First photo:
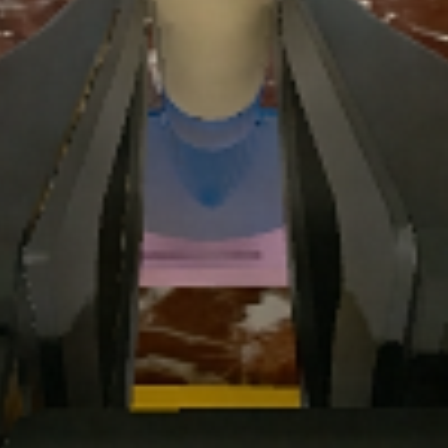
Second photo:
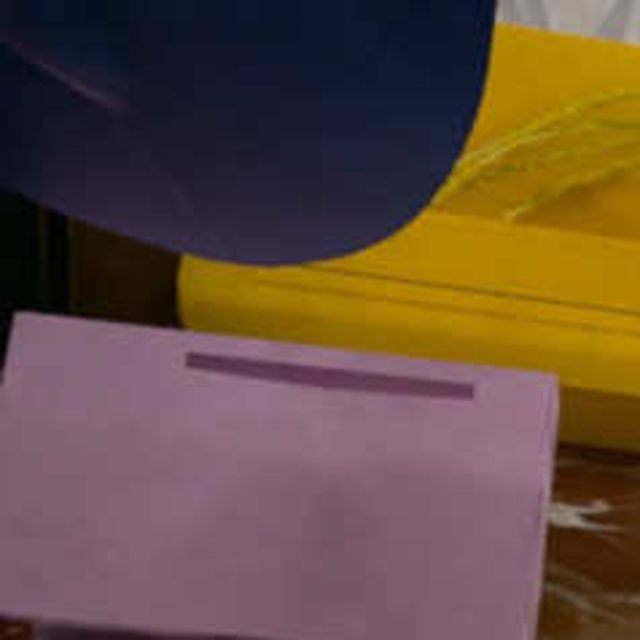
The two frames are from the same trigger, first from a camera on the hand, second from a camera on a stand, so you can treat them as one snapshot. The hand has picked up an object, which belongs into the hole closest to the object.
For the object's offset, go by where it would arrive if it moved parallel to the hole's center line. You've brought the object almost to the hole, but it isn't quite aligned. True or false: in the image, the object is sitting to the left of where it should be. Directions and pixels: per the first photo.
False
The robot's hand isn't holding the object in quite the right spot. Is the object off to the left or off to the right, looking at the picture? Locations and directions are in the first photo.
It's off to the right.
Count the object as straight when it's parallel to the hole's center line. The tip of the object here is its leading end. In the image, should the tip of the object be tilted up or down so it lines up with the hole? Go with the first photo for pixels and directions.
down
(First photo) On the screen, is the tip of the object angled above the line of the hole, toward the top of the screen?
Yes
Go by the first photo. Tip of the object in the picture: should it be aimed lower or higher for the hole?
lower
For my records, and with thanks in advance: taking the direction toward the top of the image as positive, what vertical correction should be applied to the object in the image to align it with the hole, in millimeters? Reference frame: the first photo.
+4 mm
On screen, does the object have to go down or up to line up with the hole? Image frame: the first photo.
Up
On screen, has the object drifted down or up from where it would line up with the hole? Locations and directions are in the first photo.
Down
